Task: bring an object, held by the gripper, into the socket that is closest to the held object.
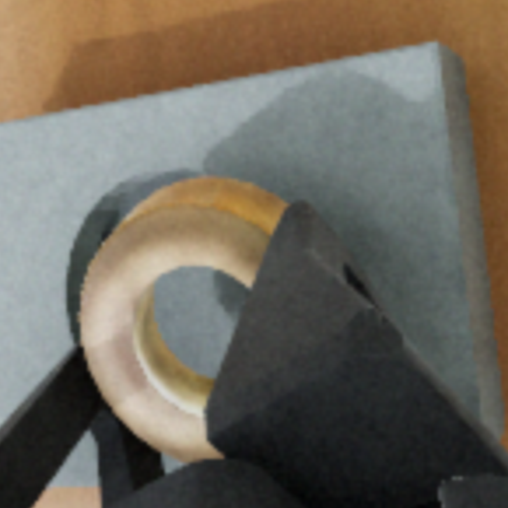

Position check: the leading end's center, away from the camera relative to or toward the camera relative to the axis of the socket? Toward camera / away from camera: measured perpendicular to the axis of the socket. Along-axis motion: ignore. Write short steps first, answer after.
Leading end at [220, 310], socket at [172, 302]
Gap along the axis ≈ 10.7 mm
Pushed straight in, it lands at [241, 302]
Its miss has a component of 65.7 px toward the camera
Scale that way ≈ 5.01 px/mm
Offset = 65.7 / 5.01 = 13.1 mm
Final answer: Toward
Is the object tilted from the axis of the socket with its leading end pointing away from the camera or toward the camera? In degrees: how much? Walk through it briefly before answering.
Leading end at [220, 310]
10 mm back along its center line: [207, 331]
If it were straight, that would be at [198, 317]
The difference has a component of 3.3 px toward the camera
At about 5.61 px/mm, that's 3.3 / 5.61 = 0.6 mm
Its tail end leans asin(0.6 / 10) = 3° that way, so its leading end points away from the camera
Final answer: Away, 3 degrees
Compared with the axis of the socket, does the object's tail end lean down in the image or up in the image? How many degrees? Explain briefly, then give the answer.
Leading end at [220, 310]
10 mm back along its center line: [207, 331]
If it were straight, that would be at [198, 317]
The difference has a component of 16.0 px down in the image
At about 6.1 px/mm, that's 16.0 / 6.1 = 2.6 mm
Its tail end leans asin(2.6 / 10) = 15° that way, so its leading end points up in the image
Final answer: Down, 15 degrees
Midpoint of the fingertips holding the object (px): [209, 295]
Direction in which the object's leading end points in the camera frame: [0.18, -0.37, 0.91]
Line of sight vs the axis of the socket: 25 degrees
